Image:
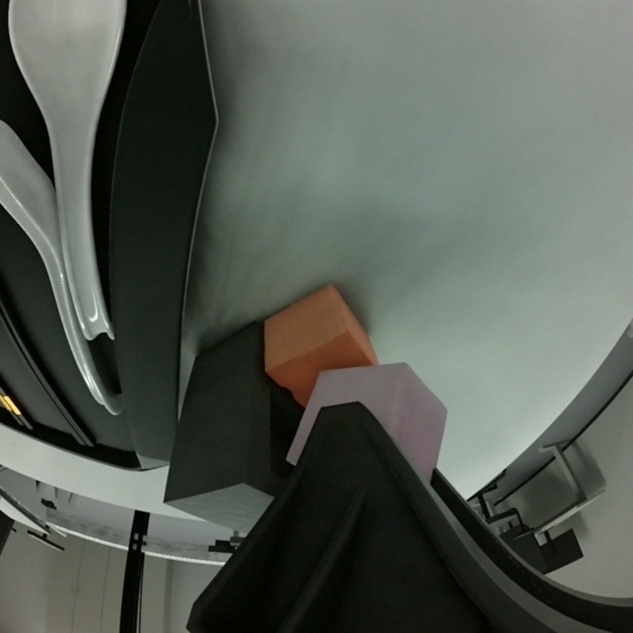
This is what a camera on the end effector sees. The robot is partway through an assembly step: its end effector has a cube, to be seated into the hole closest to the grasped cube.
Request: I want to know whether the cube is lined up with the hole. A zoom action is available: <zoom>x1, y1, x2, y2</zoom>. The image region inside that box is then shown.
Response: <zoom>200, 300, 470, 570</zoom>
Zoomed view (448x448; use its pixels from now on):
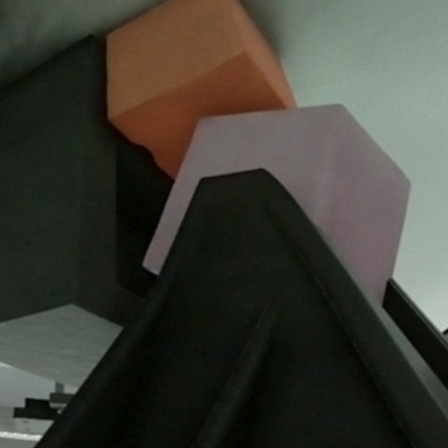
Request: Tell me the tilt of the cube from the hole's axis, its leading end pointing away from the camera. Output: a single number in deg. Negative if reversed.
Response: 26
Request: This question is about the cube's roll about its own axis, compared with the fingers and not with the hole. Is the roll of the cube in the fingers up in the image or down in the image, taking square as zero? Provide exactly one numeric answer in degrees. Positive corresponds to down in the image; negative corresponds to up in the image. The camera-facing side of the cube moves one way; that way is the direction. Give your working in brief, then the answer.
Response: Across its leading end, its midline runs from (197,293) to (246,154)
Square in the fingers, that would run from (197,293) to (246,154)
So it's rolled about 0°
Answer: 0
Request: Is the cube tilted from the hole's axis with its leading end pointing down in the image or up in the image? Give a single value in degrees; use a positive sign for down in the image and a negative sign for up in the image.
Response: -21
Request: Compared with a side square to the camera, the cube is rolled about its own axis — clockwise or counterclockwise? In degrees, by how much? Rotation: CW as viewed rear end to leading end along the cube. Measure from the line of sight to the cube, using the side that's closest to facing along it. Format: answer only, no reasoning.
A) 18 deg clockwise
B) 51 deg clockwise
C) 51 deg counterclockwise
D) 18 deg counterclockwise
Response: A
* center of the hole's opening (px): (166,242)
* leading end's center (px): (223,221)
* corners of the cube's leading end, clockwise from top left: (198,116), (286,185), (245,312), (138,266)
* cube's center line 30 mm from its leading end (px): (344,230)
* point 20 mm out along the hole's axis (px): (243,210)
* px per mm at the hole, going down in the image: 4.3
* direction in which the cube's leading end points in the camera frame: [-0.69, 0.18, 0.70]
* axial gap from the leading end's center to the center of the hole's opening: 14.7 mm
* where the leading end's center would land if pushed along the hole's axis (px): (167,244)
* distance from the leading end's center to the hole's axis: 0.5 mm
